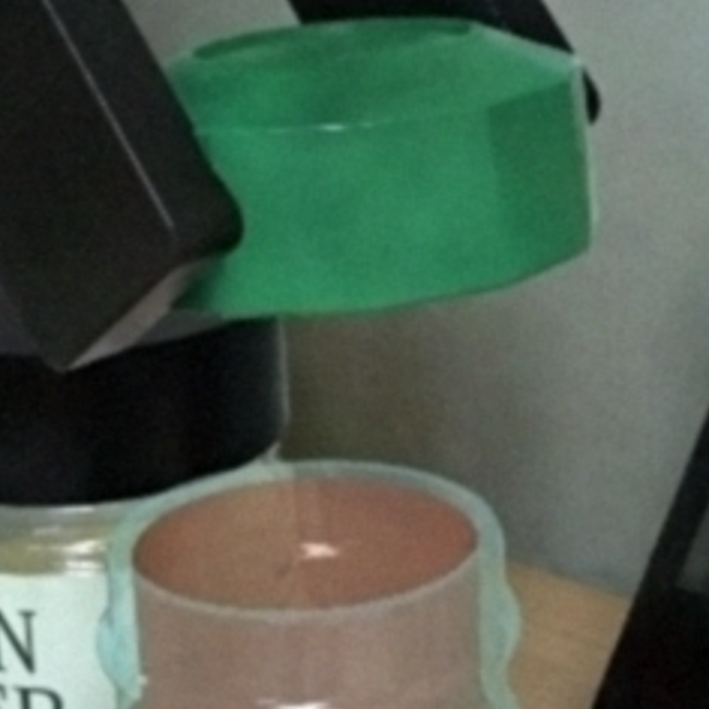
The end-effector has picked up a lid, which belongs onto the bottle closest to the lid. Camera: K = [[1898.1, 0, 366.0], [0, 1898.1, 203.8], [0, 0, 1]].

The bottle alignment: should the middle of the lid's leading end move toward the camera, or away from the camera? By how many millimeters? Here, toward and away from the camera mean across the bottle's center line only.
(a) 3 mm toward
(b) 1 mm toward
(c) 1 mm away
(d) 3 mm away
d
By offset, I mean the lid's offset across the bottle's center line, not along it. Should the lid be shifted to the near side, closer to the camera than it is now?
No
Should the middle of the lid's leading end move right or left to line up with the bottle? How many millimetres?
left, 5 mm
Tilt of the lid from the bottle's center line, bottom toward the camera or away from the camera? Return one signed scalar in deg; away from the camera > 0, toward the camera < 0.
-1
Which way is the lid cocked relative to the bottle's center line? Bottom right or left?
right
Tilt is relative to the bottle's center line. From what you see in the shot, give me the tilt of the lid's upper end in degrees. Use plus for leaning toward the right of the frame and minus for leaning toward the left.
-3°
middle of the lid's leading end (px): (351, 248)
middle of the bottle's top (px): (304, 531)
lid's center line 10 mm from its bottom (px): (340, 130)
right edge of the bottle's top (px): (503, 522)
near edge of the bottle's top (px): (305, 621)
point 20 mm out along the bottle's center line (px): (294, 314)
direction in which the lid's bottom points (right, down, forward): [0.09, 0.97, 0.21]
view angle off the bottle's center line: 67°
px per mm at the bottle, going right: 11.4
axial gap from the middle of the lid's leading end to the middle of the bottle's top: 26 mm
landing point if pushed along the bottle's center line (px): (363, 543)
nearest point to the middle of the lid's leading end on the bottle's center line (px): (290, 241)
